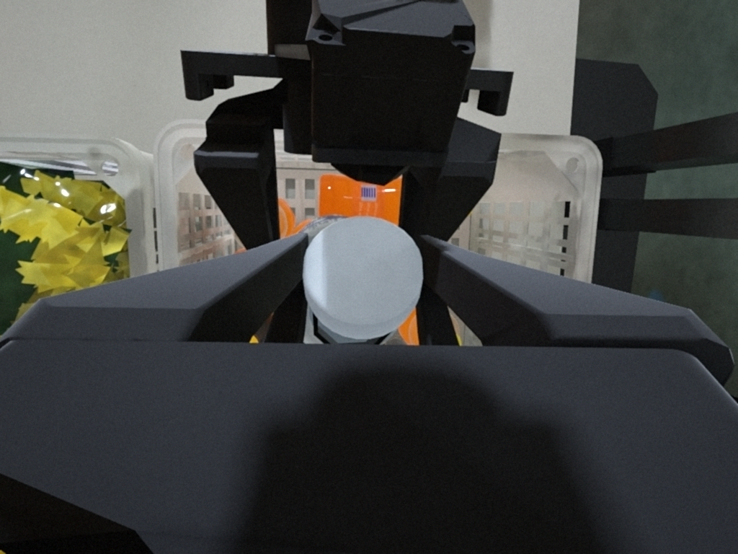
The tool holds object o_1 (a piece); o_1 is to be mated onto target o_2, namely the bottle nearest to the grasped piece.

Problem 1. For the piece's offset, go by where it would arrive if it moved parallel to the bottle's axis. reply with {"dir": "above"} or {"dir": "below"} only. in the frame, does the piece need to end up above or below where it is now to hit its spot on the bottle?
{"dir": "below"}

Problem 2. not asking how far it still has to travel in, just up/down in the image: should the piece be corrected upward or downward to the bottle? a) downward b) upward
a

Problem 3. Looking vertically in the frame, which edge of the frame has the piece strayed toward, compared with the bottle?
The top edge

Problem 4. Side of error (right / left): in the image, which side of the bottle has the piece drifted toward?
Right

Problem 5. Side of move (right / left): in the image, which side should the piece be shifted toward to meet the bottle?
Left

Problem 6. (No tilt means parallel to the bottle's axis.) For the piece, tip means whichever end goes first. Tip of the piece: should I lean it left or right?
Left.

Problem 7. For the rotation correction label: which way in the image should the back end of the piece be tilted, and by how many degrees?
Right, 4°

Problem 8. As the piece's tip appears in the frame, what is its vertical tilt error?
Tip tilted down

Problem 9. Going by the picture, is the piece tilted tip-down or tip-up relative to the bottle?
tip-down
